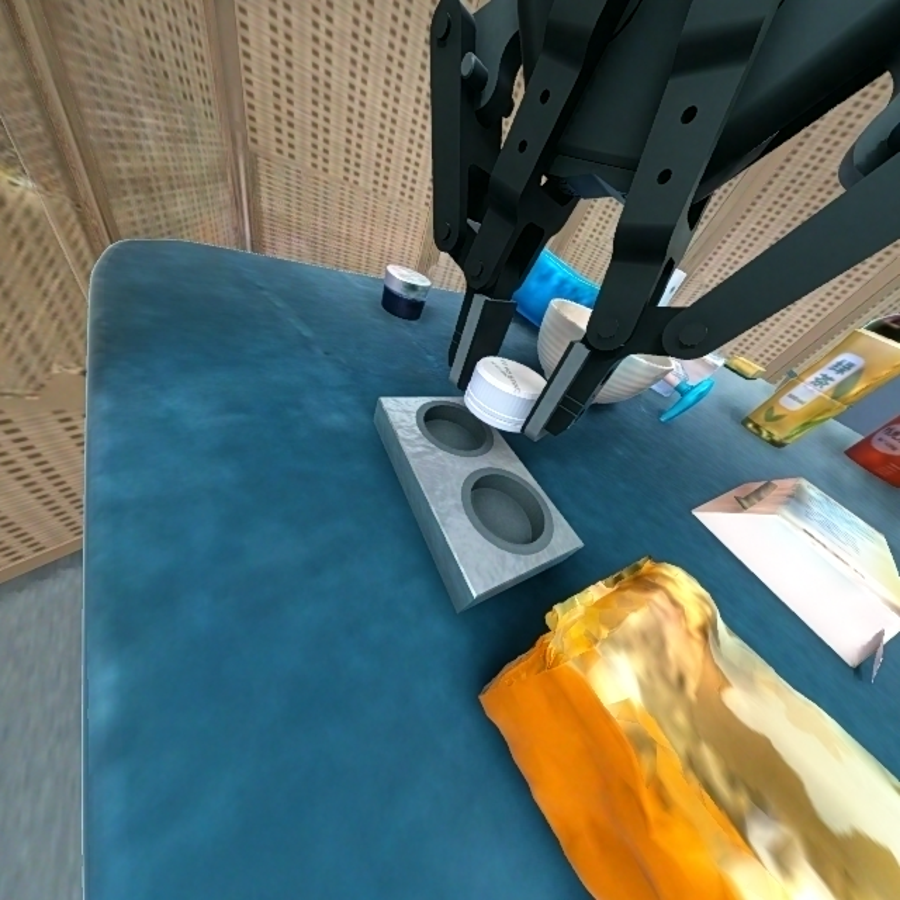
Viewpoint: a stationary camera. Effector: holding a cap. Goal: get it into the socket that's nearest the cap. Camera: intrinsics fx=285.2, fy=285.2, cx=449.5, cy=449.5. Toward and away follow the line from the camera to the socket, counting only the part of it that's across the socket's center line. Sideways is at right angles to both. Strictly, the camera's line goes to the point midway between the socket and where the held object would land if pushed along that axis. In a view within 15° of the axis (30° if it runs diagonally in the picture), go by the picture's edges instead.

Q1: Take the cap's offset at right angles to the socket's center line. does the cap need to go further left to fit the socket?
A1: yes
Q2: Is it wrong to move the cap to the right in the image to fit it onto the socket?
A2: Yes
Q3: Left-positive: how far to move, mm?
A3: 14.3 mm
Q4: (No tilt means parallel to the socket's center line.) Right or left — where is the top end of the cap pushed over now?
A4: It is pushed over to the left.
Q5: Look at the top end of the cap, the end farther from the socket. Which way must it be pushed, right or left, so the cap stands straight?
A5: Right
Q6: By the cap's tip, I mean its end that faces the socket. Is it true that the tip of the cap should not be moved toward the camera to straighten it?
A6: Yes
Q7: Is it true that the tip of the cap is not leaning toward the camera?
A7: No
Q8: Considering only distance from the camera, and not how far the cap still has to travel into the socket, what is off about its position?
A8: It is too close to the camera
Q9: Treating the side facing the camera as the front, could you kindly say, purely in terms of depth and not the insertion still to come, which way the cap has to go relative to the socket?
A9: Toward the back
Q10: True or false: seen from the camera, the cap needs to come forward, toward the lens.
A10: False
